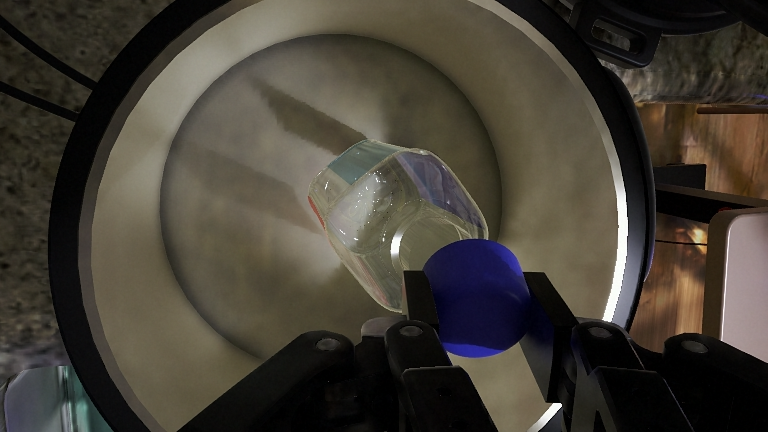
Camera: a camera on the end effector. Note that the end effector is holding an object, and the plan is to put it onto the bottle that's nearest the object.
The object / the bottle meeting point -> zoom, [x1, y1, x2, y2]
[370, 210, 550, 390]
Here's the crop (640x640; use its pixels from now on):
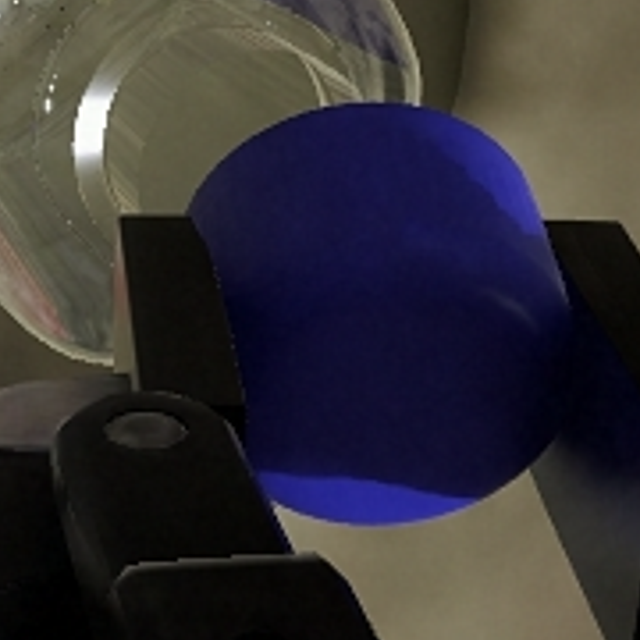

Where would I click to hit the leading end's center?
(355,248)

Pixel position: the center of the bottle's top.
(262,176)

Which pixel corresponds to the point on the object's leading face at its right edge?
(533,256)

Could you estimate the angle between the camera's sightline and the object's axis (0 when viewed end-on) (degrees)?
39.8

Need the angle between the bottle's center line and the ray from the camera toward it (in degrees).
22.9

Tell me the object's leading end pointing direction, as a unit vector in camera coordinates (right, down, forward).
[-0.02, -0.53, 0.85]

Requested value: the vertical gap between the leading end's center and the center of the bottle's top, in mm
25.7

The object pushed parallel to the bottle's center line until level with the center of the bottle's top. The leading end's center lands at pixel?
(264,175)

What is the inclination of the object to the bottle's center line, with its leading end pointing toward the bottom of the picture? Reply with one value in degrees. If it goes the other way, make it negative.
-22.2

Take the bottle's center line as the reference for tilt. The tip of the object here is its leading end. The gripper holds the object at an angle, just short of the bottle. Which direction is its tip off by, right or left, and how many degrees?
Right, 9.5 degrees

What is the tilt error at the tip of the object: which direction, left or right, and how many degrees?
Right, 9.5°
